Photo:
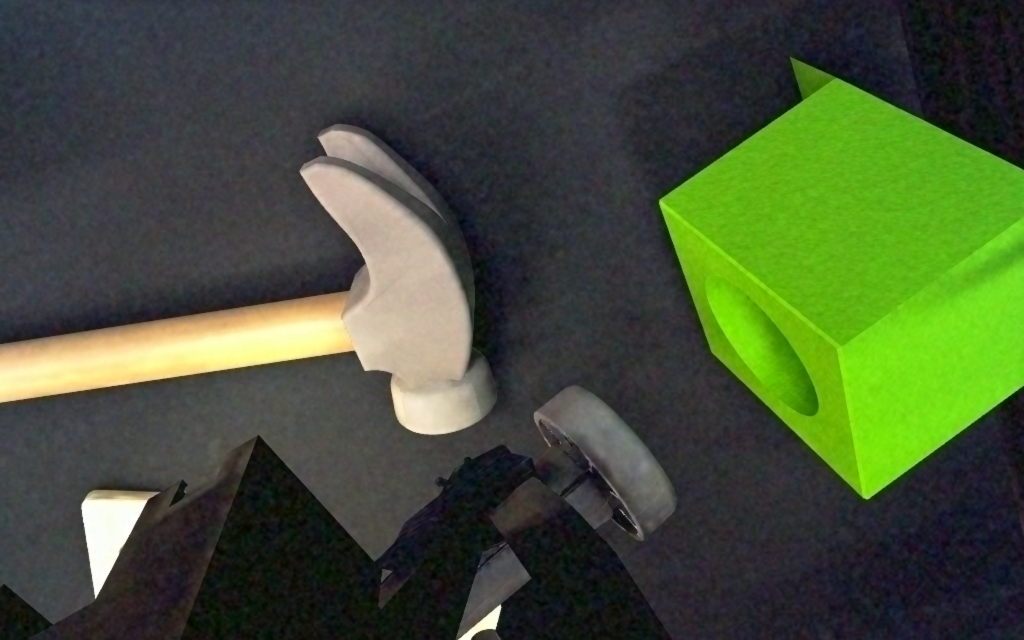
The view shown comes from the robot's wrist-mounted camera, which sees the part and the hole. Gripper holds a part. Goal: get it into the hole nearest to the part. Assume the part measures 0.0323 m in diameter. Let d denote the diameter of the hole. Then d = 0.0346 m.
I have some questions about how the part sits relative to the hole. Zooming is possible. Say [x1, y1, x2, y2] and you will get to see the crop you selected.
[360, 90, 910, 640]
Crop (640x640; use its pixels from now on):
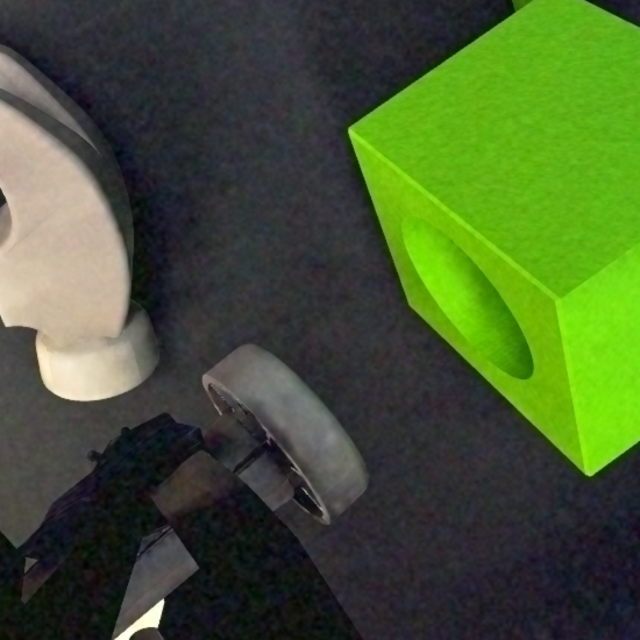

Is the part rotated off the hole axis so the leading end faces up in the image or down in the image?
Up

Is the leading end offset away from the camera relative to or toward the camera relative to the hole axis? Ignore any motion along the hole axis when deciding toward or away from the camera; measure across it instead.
Toward

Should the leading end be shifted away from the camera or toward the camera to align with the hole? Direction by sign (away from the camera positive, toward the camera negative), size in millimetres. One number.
+1.7

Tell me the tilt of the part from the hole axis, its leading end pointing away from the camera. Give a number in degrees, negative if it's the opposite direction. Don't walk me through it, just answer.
+7.0

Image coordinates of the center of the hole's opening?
(464, 297)

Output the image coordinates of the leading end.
(307, 411)

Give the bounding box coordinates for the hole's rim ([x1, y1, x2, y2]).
[401, 216, 533, 379]

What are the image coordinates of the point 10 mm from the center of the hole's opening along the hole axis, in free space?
(418, 330)

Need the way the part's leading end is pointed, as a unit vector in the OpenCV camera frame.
[0.76, -0.61, 0.20]

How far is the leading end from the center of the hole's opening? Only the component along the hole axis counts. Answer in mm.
34.2 mm

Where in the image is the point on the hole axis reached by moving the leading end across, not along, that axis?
(305, 410)

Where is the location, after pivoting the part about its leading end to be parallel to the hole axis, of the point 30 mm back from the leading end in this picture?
(163, 514)

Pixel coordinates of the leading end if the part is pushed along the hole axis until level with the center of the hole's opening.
(467, 298)
